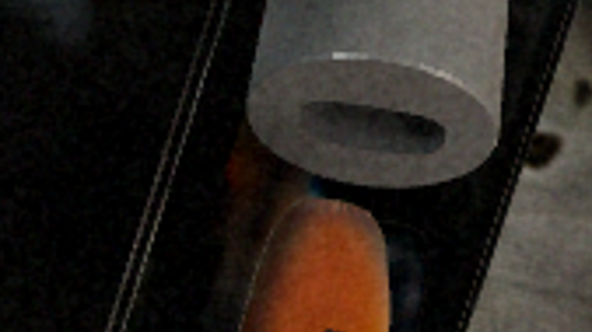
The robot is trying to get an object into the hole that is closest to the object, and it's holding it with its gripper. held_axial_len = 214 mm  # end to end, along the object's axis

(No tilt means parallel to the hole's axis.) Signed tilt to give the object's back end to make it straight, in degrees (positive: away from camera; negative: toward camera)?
-3°

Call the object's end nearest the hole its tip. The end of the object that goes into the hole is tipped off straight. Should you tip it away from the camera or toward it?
away
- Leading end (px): (332, 207)
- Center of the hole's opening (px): (369, 129)
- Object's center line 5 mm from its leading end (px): (327, 248)
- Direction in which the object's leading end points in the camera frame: [0.15, -0.89, 0.43]
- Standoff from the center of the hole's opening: 10.9 mm
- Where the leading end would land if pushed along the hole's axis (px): (344, 125)
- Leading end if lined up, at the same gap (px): (358, 211)
